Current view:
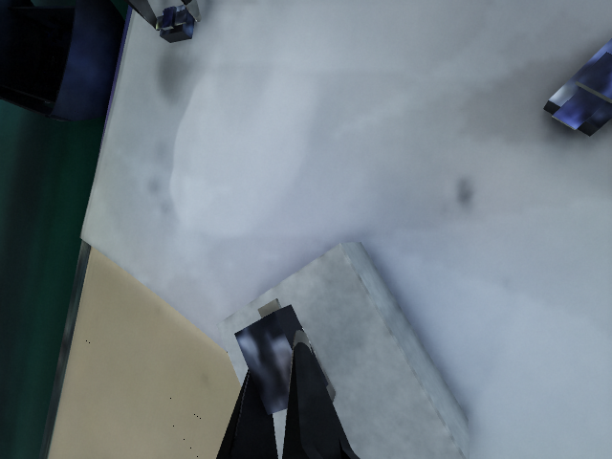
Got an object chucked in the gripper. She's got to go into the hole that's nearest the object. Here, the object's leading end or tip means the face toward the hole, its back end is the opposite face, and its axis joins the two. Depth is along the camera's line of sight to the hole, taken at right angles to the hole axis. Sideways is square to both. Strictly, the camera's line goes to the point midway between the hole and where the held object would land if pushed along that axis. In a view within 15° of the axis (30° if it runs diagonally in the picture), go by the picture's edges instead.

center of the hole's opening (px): x=303, y=370
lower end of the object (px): x=293, y=348
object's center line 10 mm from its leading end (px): x=275, y=360
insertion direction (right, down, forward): [0.47, 0.03, 0.88]
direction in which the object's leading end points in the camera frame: [0.51, -0.02, 0.86]

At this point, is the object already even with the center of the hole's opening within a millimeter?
no
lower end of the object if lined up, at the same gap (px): x=261, y=405
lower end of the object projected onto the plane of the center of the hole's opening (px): x=330, y=324
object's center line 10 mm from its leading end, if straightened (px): x=276, y=359

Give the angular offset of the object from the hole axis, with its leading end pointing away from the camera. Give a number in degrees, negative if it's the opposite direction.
-3

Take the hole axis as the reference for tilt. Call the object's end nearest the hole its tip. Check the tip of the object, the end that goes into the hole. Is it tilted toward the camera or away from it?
Toward the camera

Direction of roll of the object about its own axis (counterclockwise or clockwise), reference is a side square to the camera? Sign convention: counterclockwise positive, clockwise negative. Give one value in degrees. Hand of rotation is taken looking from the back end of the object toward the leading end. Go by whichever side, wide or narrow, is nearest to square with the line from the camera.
-7

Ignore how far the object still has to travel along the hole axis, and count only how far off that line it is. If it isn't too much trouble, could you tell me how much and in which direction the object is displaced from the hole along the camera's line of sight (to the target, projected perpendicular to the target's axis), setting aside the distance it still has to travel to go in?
25 mm toward the camera

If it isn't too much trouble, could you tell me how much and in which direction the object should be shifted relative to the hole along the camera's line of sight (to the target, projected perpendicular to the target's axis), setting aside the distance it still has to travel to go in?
25 mm away from the camera
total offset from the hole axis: 26 mm
